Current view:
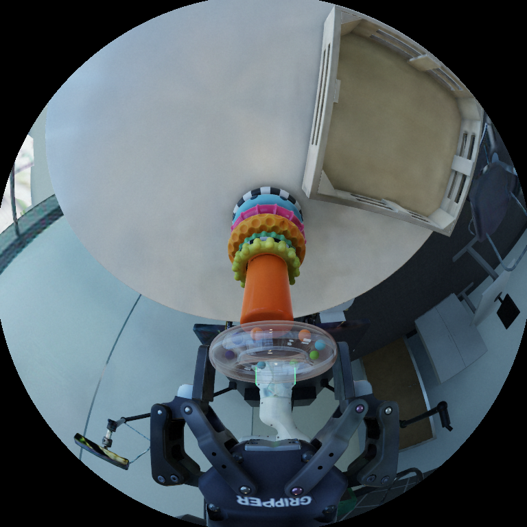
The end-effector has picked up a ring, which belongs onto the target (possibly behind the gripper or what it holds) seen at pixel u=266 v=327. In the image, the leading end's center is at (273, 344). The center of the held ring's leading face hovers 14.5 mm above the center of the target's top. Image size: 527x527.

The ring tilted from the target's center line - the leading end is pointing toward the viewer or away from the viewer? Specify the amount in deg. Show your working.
Leading end at (273, 344)
20 mm back along its center line: (273, 372)
If it were straight, that would be at (273, 371)
The difference has a component of 0.8 px away from the viewer
At about 0.49 px/mm, that's 0.8 / 0.49 = 1.6 mm
Its tail end leans asin(1.6 / 20) = 5° that way, so its leading end points toward the viewer
So: toward, 5°
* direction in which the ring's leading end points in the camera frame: [0.01, -0.67, 0.74]
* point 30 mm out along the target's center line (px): (266, 365)
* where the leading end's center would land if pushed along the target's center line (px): (273, 327)
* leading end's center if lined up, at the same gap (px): (266, 344)
